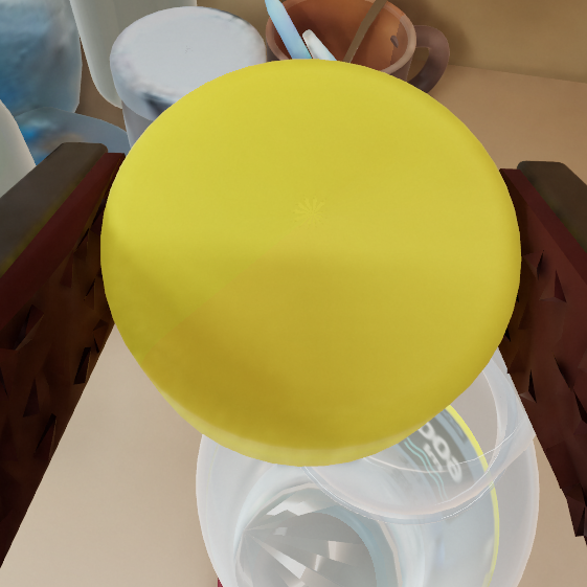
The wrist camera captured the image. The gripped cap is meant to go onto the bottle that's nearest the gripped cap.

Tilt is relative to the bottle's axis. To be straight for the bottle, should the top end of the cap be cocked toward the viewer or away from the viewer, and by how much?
Away from the viewer, 11.2°

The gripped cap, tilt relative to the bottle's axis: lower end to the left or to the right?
left
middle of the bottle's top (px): (414, 345)
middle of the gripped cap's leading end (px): (304, 279)
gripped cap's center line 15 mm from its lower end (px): (310, 224)
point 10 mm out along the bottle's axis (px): (429, 310)
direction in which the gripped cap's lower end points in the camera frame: [-0.01, 0.46, 0.89]
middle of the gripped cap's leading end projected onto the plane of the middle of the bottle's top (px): (298, 344)
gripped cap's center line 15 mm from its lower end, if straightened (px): (312, 198)
